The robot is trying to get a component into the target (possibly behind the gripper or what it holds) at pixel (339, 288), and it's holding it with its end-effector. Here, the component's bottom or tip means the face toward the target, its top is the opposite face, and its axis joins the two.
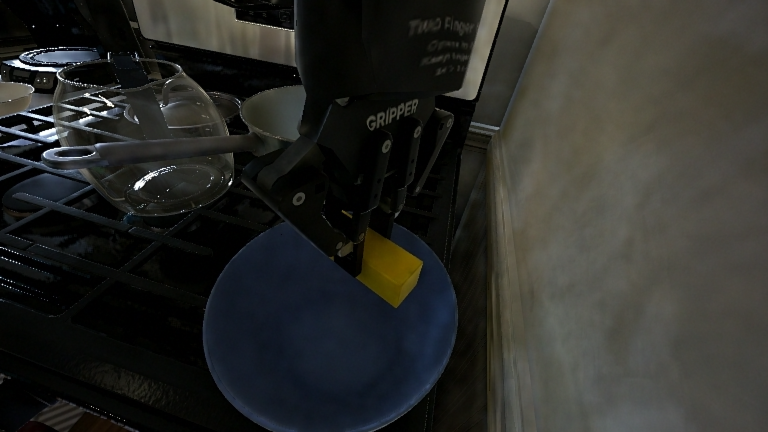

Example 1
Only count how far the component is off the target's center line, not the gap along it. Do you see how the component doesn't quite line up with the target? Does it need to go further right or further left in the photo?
It needs to go further left.
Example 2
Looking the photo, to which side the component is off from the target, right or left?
Right
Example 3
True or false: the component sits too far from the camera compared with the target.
True
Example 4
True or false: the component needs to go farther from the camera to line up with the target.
False
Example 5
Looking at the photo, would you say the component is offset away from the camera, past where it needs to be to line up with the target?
Yes
